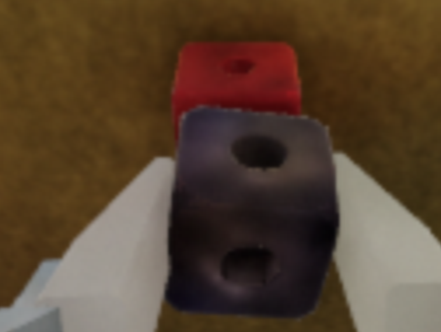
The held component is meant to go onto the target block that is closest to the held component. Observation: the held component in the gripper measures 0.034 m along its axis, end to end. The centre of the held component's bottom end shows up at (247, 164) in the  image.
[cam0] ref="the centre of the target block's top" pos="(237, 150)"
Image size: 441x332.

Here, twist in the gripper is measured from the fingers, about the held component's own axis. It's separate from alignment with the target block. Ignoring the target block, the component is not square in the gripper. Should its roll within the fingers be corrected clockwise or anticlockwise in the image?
Anticlockwise

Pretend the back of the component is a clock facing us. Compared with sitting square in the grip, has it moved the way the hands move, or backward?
It has moved the way the hands move, 9°.

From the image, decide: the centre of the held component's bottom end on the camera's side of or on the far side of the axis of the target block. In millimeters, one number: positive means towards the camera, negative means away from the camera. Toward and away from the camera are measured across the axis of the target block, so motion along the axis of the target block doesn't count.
3.7

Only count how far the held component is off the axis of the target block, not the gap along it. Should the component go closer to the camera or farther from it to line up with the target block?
Farther

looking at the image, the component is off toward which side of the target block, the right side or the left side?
the right side

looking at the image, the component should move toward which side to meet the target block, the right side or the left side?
the left side

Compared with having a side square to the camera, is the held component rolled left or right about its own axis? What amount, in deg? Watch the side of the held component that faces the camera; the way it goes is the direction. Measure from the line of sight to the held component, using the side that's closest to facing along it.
Right, 9°

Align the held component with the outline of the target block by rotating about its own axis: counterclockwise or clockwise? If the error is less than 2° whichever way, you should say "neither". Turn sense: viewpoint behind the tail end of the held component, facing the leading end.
Counterclockwise

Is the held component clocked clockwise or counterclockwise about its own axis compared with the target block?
Clockwise
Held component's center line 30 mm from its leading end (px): (249, 252)
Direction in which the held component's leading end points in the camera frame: [-0.06, -0.58, 0.81]
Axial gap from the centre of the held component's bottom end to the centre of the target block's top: 11.7 mm
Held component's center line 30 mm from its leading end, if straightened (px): (248, 248)
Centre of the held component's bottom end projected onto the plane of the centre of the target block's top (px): (246, 138)
